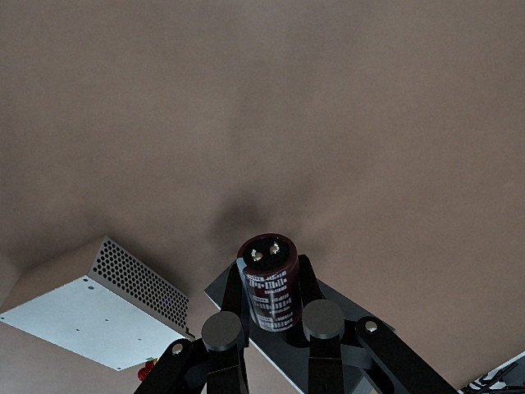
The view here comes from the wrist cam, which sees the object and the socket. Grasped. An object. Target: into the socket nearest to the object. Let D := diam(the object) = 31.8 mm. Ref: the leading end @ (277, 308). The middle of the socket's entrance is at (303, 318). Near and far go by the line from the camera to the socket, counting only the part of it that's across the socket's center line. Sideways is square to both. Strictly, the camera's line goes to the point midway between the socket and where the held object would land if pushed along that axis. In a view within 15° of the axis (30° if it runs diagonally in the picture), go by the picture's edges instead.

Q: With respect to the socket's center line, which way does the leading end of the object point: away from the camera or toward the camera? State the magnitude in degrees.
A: Toward, 3.3°
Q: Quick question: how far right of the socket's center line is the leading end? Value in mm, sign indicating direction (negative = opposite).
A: -11.2
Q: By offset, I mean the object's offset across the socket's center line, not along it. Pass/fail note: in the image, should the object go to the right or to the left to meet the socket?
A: To the right
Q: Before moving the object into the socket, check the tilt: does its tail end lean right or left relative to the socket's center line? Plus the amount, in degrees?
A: Right, 12.2°
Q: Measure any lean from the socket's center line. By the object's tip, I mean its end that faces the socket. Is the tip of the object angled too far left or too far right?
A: Too far left
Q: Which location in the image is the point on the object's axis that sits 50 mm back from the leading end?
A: (265, 246)
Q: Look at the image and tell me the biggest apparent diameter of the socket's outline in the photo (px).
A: 57 px
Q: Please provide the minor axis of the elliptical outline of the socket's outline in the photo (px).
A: 54 px
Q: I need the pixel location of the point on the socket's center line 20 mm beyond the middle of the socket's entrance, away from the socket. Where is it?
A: (295, 302)
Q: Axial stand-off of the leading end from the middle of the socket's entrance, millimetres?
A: 20.7 mm
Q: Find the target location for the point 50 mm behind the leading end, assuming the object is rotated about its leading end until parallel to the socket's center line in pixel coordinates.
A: (248, 259)
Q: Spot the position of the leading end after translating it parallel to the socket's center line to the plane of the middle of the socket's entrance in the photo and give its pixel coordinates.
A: (286, 323)
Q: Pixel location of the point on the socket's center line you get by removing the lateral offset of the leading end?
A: (295, 302)
